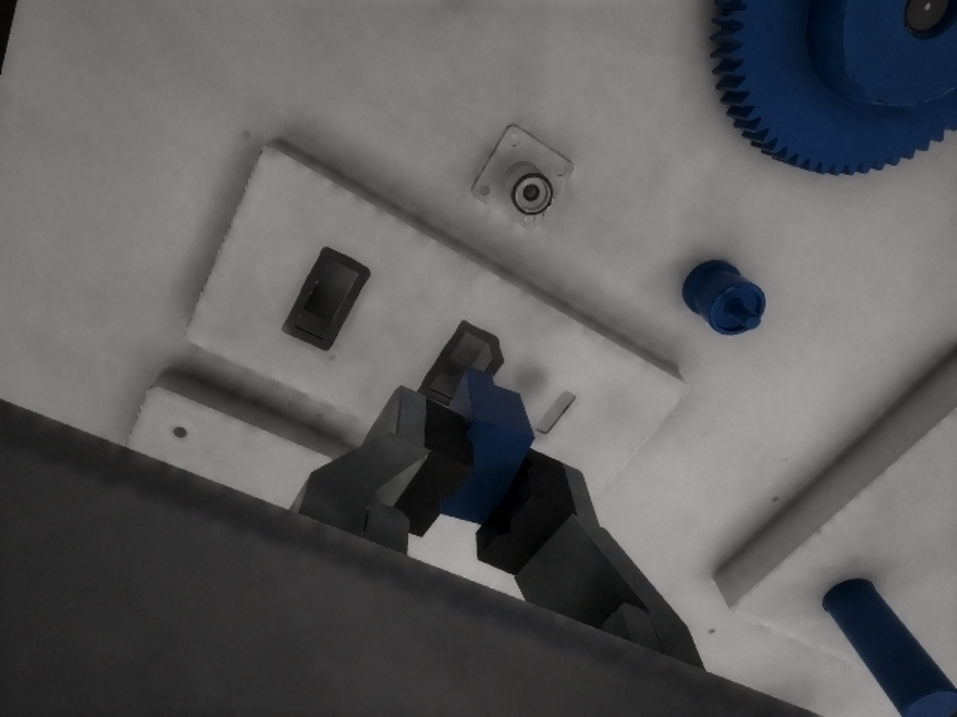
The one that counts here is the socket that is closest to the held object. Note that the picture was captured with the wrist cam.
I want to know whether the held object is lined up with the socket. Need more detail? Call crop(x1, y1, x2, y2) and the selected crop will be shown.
crop(300, 280, 570, 550)
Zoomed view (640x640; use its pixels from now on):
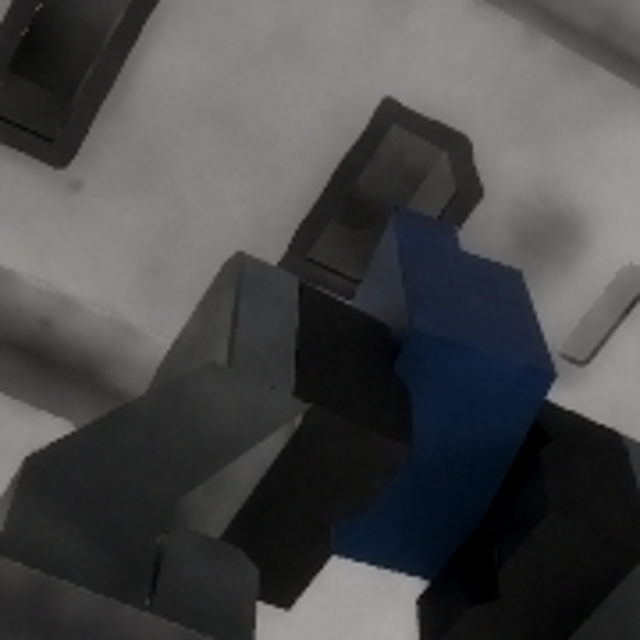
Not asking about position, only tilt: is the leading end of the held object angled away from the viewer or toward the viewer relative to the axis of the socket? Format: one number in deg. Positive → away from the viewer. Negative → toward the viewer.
+3
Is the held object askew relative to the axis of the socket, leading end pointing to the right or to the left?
Left
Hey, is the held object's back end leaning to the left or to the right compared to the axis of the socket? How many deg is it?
Right, 2 degrees
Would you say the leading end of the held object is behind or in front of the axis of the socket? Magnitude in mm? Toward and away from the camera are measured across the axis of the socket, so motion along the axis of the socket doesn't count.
0.0 mm
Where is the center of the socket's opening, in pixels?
(388, 213)
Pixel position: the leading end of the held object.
(400, 293)
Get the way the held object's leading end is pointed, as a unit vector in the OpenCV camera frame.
[-0.10, -0.41, 0.91]
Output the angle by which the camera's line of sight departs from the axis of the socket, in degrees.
29 degrees
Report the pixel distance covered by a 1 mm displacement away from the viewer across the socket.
8.3
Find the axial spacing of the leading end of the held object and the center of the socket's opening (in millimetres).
15.7 mm
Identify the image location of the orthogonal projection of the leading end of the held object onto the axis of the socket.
(395, 294)
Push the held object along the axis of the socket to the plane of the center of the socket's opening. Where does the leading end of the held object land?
(393, 213)
